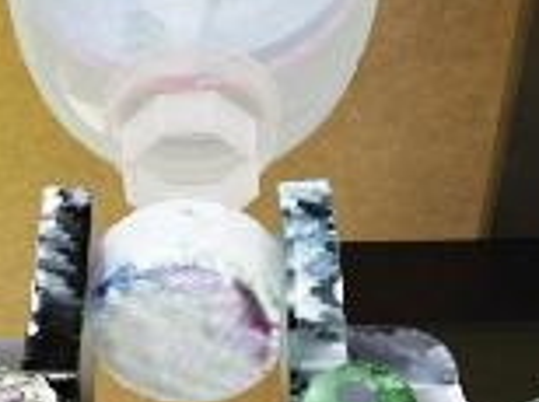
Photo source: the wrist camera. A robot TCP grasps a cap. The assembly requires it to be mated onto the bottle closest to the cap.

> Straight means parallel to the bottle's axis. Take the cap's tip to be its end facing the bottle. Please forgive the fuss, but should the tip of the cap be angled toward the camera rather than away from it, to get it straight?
Yes

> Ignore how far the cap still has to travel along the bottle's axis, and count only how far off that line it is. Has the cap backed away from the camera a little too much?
No
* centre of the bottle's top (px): [190, 177]
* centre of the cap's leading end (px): [188, 282]
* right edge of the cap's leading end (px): [289, 283]
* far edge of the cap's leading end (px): [188, 359]
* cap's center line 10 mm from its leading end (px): [187, 328]
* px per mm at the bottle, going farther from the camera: 5.0
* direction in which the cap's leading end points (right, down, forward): [0.07, -0.60, 0.79]
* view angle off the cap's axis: 37°
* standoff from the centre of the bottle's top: 27.4 mm
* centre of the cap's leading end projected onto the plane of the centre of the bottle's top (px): [189, 147]
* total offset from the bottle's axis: 6.0 mm
